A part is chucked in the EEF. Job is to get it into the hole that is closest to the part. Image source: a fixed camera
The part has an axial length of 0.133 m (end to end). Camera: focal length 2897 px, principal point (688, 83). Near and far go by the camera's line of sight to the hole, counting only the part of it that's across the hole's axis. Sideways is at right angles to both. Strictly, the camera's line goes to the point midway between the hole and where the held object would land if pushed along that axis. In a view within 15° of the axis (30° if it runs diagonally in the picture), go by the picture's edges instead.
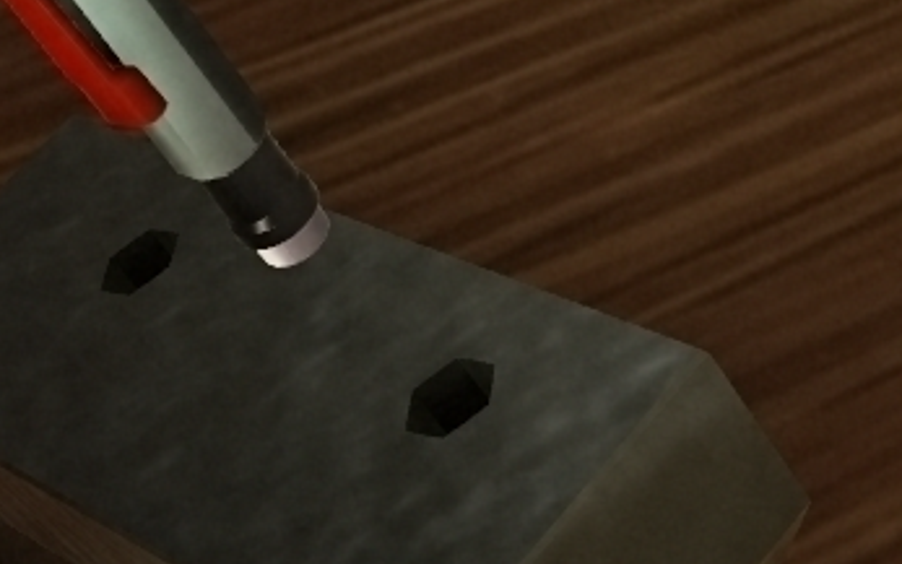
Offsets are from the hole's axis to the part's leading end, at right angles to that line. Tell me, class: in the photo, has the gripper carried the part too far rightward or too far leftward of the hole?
It has carried it too far leftward.
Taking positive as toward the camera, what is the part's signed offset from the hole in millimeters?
-2.2 mm
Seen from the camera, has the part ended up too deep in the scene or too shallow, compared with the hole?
Too deep
